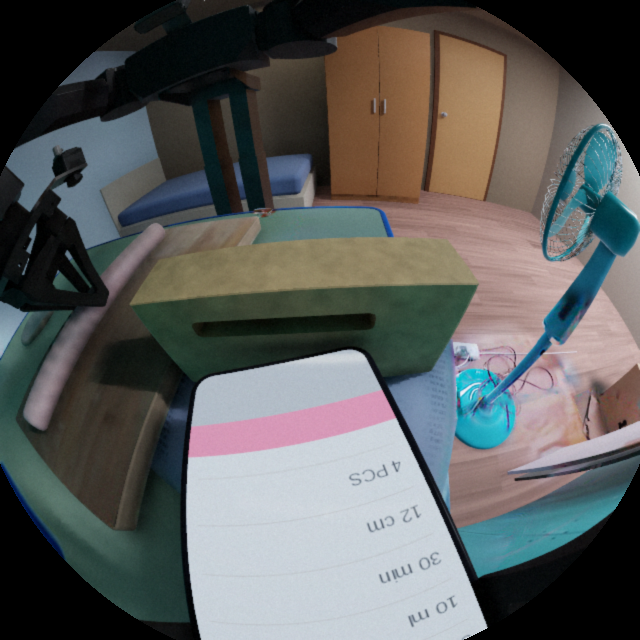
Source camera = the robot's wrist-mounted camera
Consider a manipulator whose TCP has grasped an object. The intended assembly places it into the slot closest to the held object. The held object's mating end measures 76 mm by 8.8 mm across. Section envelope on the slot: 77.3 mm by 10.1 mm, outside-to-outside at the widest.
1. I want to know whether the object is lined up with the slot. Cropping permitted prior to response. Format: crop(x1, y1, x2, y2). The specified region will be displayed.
crop(70, 260, 440, 630)
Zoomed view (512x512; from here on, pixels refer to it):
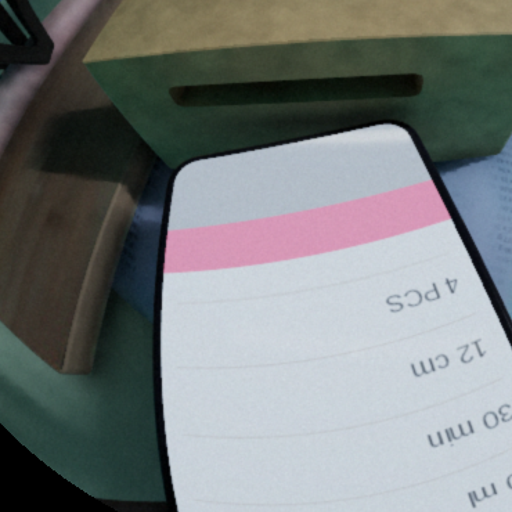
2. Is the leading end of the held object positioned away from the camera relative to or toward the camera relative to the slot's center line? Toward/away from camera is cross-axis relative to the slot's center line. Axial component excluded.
Away
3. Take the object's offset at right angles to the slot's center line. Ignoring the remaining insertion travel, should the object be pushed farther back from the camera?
No.
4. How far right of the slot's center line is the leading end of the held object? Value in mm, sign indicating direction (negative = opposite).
2
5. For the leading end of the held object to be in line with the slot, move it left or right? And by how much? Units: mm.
Left, 2 mm
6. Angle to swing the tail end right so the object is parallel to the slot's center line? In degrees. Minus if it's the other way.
-8
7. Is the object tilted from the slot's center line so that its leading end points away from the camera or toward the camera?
Away
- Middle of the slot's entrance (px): (288, 91)
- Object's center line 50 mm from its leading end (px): (315, 307)
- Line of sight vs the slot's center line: 51°
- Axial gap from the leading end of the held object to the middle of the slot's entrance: 10 mm
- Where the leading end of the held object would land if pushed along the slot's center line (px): (291, 120)
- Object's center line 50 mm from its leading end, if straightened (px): (280, 315)
